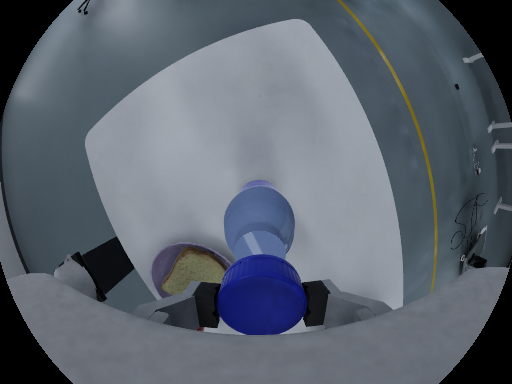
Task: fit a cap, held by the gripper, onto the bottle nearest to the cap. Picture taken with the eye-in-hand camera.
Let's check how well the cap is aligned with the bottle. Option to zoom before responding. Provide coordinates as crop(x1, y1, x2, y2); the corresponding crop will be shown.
crop(190, 200, 340, 350)
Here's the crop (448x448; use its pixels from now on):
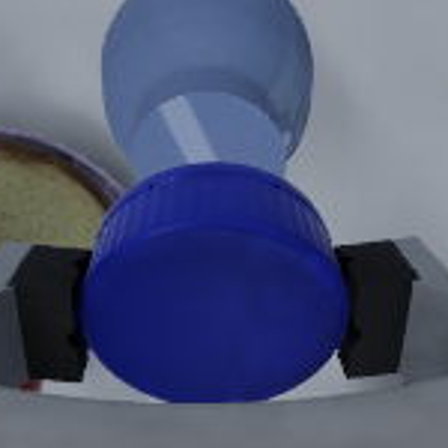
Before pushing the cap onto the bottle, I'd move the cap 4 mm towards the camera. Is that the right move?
Not yet. Tilt the cap's back end 2 degrees away from the camera, pivoting on its leading end. Then make that move, and guide it straight on.
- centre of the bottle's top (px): (210,162)
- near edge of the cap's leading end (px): (209,160)
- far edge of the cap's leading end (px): (215,345)
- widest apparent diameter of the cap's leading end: 233 px
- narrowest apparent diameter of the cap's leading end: 183 px
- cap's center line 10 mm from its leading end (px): (213,298)
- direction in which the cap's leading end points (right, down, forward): [0.02, -0.09, 1.00]
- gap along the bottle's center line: 32 mm
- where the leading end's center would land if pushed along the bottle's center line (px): (209,177)
